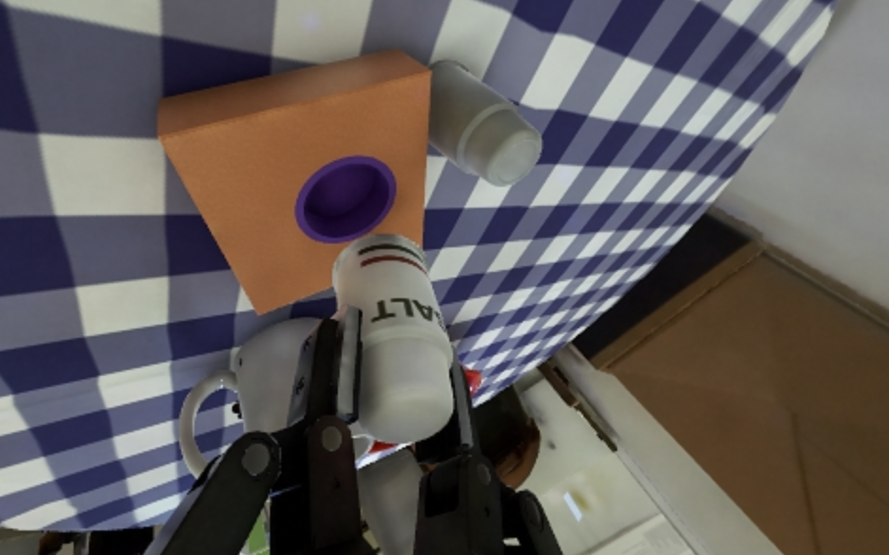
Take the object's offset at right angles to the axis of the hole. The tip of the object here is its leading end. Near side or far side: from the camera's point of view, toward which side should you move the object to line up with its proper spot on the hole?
Near side

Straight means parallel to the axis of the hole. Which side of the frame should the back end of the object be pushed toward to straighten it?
Right

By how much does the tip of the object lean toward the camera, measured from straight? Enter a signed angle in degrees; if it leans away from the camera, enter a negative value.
-18.3°

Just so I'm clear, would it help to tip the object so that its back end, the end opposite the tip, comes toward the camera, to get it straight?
No

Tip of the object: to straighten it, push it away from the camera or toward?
Toward
